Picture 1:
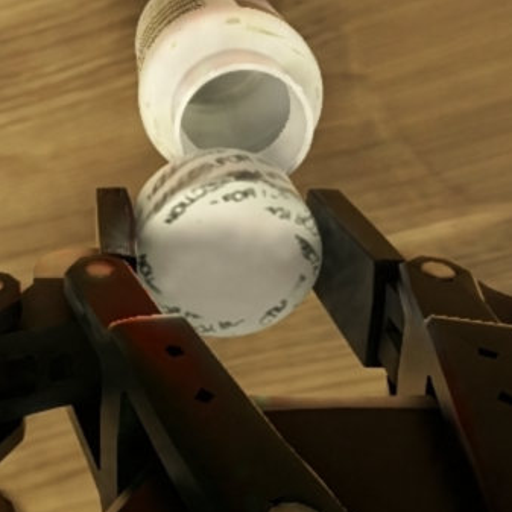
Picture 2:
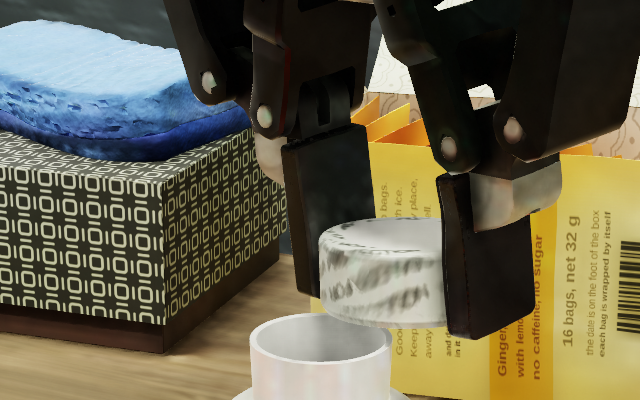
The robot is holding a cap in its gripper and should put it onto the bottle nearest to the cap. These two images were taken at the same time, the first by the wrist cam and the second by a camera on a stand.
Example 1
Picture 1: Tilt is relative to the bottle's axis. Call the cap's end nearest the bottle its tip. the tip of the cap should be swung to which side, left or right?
right

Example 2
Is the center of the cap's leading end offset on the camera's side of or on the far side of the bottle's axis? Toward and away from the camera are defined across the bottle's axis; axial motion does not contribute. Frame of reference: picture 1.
Far side

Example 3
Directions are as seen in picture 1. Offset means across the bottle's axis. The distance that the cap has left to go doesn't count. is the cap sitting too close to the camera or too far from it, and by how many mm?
too far from the camera, 18.2 mm

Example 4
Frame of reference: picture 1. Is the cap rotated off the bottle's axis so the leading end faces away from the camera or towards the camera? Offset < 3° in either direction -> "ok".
Towards

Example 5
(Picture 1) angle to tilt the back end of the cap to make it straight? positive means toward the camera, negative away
+4°
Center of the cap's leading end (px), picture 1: [214, 220]
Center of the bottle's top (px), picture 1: [243, 130]
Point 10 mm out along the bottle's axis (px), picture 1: [250, 147]
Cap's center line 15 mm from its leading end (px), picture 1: [228, 258]
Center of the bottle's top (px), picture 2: [321, 337]
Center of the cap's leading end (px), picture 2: [407, 308]
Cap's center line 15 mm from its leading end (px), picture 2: [407, 242]
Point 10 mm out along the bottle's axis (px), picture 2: [321, 293]
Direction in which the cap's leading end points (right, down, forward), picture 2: [0.01, 0.98, 0.21]
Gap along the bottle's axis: 2.8 mm
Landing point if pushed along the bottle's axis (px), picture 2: [407, 319]
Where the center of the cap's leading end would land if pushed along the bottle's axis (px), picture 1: [213, 214]
